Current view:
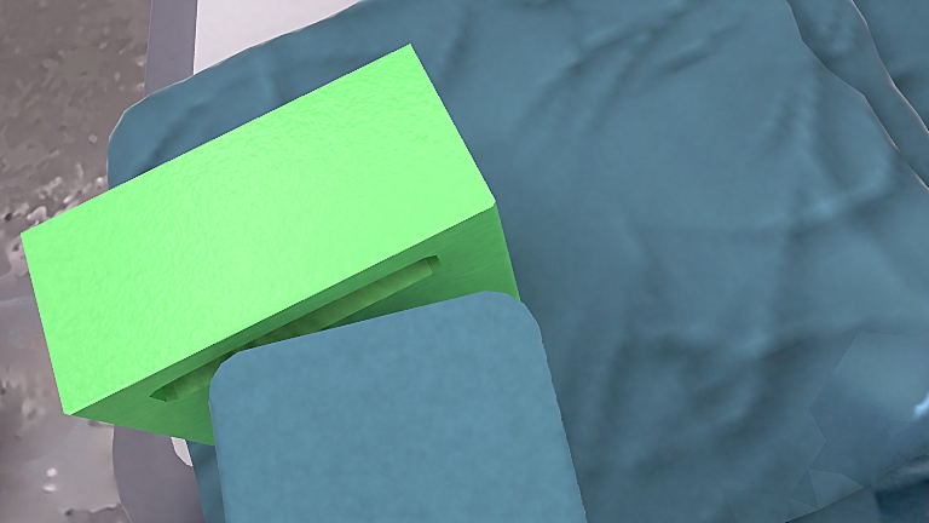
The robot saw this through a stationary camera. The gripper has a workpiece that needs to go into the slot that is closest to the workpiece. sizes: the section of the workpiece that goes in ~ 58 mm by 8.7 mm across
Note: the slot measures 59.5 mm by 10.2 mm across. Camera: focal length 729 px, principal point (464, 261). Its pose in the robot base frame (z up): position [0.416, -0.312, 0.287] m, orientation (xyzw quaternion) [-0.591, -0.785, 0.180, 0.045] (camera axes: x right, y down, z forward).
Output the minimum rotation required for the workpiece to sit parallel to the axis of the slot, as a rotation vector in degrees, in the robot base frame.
[5, -6, 13]
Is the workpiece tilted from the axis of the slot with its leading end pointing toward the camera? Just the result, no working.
yes
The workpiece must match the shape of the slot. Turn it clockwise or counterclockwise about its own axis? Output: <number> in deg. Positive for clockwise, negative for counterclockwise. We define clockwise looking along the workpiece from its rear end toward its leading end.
3.3
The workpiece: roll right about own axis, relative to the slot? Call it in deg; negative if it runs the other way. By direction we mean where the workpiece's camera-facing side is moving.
-3.3
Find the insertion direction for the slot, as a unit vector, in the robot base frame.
[-0.74, -0.68, 0.00]
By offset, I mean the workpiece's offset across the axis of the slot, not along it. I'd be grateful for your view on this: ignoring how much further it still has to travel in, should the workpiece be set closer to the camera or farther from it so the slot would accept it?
farther
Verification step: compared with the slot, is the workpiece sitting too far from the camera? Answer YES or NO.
NO
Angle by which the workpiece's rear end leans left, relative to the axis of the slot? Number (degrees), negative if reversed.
11.6
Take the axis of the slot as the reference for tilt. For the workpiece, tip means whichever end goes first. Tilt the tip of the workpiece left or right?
Left
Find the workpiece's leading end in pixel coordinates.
(365, 324)
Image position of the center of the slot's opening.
(298, 329)
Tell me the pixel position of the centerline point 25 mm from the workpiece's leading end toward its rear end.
(393, 470)
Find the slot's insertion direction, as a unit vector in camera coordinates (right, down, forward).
[-0.42, -0.83, 0.36]
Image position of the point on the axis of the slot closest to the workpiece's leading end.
(315, 370)
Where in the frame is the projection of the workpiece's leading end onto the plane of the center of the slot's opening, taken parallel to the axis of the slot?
(346, 280)
